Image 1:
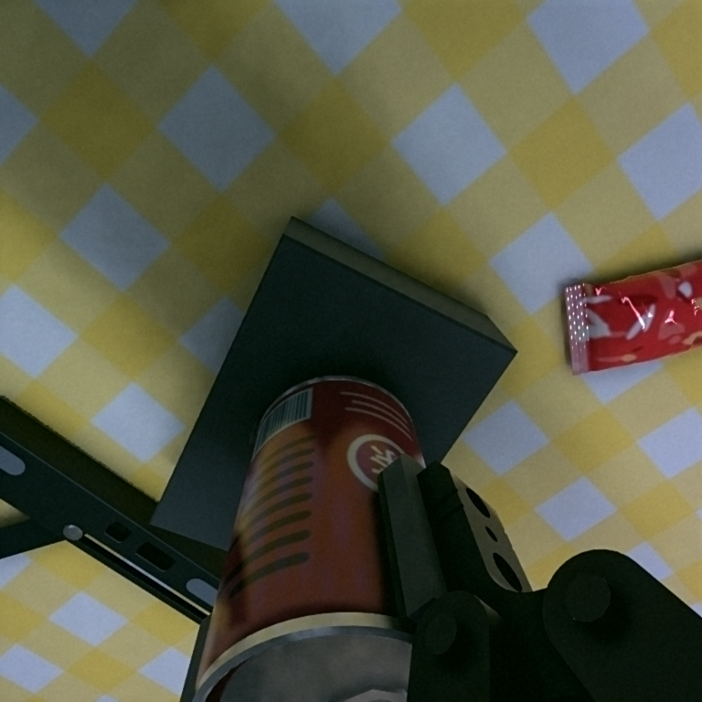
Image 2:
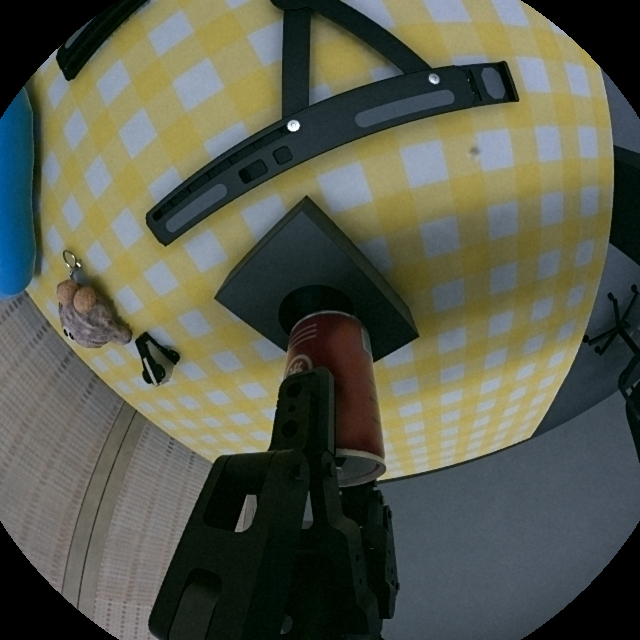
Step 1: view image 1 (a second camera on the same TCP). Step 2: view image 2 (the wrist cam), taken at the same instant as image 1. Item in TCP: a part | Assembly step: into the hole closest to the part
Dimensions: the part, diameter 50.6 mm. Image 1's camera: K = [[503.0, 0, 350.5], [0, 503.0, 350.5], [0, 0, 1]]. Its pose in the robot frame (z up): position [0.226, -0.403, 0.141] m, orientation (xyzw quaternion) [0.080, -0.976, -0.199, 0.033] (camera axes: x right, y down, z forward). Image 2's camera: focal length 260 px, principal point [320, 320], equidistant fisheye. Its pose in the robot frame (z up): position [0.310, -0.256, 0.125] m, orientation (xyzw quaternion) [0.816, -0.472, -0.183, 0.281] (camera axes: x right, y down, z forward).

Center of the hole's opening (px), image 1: [323, 450]
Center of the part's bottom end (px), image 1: [336, 444]
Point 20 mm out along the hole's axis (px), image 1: [322, 486]
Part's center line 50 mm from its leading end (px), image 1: [339, 567]
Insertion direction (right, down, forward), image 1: [-0.03, -0.39, 0.92]
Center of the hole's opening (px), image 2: [317, 318]
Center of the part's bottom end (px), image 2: [329, 340]
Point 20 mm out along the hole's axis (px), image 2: [315, 339]
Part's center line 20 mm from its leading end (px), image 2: [329, 364]
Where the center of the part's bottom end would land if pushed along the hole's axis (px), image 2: [329, 327]
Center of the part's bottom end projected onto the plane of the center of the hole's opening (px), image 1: [336, 424]

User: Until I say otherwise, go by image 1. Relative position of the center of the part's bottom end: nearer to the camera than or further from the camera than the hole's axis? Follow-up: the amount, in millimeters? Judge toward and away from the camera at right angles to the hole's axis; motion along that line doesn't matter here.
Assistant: Nearer, 10.6 mm

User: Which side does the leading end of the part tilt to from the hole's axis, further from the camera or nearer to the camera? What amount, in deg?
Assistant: 0°

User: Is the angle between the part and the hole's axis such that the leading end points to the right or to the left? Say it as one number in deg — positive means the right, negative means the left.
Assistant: 0

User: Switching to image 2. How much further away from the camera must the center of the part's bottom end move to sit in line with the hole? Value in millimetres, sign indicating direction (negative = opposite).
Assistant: -7.7

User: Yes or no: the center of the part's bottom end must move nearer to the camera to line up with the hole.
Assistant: Yes
